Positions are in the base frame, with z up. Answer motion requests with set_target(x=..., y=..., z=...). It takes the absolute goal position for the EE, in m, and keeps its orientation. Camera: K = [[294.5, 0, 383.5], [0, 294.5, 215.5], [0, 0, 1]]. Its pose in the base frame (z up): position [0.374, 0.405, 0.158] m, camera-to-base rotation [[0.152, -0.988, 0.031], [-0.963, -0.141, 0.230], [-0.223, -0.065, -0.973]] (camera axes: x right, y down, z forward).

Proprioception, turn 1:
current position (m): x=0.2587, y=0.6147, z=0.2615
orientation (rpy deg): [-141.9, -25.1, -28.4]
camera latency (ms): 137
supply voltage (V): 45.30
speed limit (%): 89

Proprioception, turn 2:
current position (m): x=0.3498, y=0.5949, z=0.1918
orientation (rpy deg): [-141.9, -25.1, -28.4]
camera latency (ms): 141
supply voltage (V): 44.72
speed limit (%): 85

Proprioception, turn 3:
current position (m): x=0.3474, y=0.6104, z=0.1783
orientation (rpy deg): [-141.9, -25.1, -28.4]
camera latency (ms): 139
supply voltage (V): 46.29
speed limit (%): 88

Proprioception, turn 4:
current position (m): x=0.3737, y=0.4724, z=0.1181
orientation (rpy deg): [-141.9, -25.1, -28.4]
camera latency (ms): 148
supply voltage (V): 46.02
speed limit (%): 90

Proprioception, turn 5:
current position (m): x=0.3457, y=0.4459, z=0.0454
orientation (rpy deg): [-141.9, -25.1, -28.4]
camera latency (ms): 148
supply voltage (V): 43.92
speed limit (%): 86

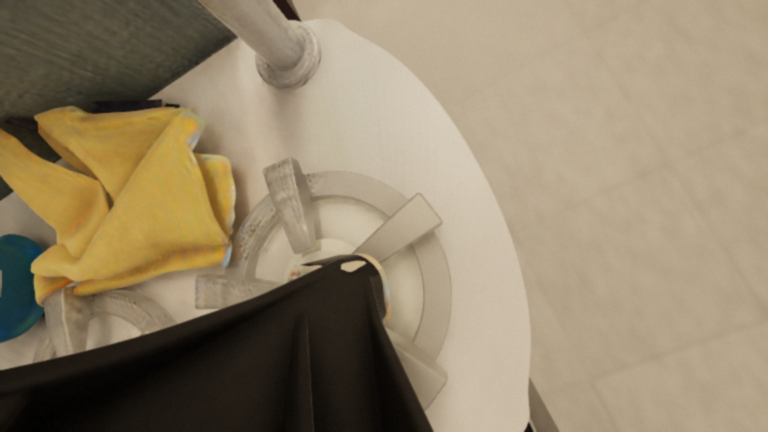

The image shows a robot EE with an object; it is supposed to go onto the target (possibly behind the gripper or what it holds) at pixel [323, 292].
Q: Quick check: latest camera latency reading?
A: 148 ms
